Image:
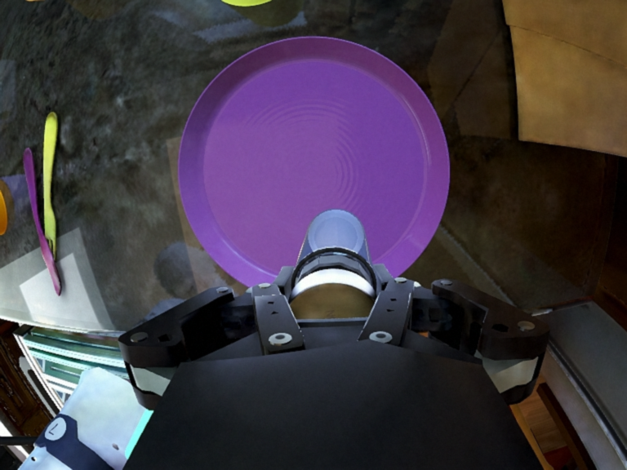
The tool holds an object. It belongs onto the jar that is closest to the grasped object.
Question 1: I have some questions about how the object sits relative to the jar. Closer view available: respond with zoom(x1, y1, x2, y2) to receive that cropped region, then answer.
zoom(260, 230, 400, 370)
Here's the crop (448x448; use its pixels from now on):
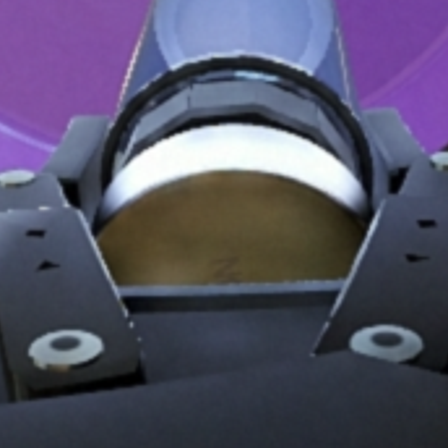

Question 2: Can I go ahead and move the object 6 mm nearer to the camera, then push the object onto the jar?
Yes. It's already straight, so go ahead.

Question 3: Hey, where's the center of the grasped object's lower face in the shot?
[234, 255]

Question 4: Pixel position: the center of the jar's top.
[235, 218]

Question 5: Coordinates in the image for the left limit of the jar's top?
[109, 212]

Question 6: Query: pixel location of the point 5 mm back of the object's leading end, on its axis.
[234, 273]

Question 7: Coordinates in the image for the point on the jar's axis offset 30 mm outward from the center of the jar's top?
[229, 343]

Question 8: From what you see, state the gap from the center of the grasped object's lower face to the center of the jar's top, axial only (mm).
1

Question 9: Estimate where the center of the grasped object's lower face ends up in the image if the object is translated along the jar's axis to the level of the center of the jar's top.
[235, 250]

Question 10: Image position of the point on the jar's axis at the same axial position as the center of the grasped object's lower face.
[234, 223]
